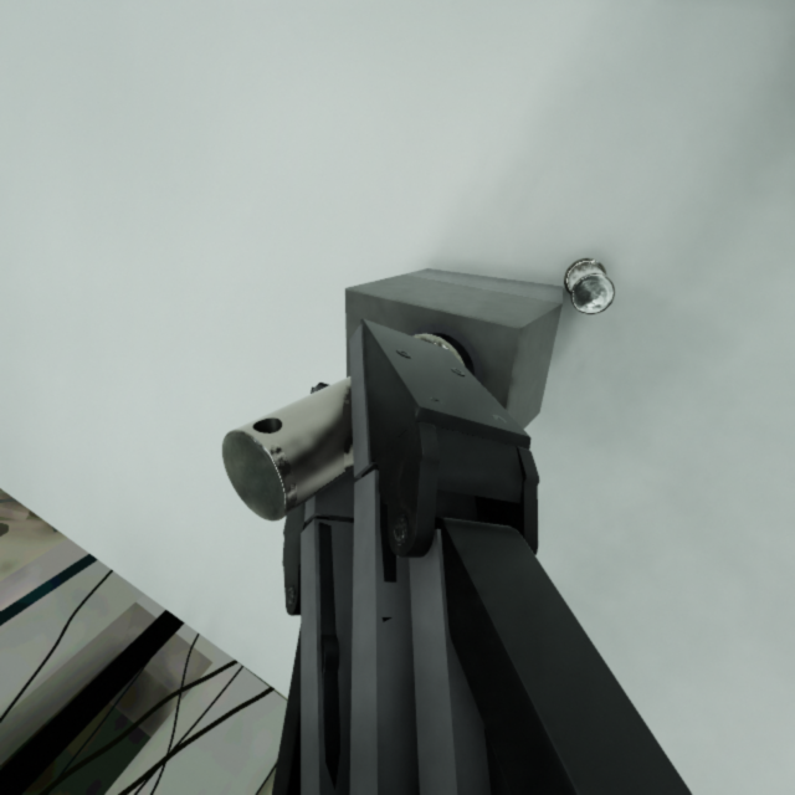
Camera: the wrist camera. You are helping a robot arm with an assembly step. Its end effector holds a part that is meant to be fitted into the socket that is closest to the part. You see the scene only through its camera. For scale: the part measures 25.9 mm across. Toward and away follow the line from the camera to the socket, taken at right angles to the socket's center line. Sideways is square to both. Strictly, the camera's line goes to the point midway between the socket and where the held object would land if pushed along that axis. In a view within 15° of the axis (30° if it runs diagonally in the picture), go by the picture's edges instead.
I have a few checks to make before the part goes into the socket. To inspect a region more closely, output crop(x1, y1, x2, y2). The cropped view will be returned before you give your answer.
crop(140, 160, 630, 650)
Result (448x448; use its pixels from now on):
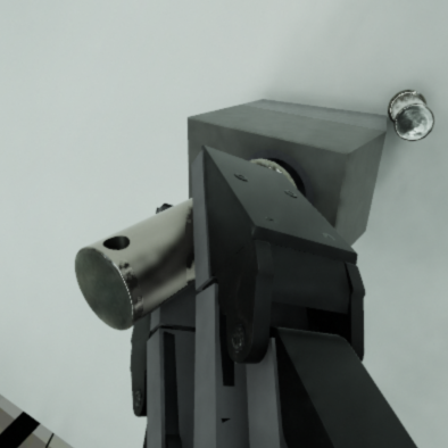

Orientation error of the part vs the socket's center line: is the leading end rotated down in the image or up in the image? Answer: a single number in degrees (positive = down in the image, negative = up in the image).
0

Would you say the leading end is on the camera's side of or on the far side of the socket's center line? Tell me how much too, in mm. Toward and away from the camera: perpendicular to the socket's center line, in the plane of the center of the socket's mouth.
9.7 mm to the camera's side

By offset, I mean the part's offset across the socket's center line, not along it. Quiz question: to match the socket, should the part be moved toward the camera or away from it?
Away from it
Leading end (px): (266, 196)
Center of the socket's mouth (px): (273, 193)
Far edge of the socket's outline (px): (250, 206)
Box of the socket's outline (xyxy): [244, 157, 306, 226]
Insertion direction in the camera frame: [0.59, -0.34, 0.73]
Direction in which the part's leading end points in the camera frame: [0.60, -0.34, 0.73]
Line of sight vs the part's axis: 38 deg
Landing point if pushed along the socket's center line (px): (292, 181)
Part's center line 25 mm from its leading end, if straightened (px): (219, 223)
